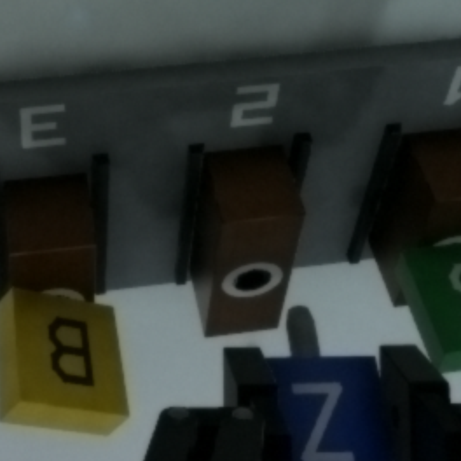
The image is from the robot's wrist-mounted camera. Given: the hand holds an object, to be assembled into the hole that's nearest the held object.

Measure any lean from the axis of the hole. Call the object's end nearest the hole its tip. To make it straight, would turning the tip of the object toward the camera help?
No
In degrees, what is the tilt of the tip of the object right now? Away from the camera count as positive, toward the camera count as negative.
-4°
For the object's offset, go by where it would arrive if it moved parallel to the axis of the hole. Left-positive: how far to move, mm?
7.8 mm
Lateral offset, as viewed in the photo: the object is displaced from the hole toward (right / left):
Right
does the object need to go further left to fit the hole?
yes
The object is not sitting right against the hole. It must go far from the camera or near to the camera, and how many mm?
Far from the camera, by 7.3 mm.
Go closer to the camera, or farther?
Farther.
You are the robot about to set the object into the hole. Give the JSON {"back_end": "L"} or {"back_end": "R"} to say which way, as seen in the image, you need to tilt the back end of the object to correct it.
{"back_end": "R"}
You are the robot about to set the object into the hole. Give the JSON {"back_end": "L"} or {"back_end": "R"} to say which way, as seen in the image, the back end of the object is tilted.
{"back_end": "L"}
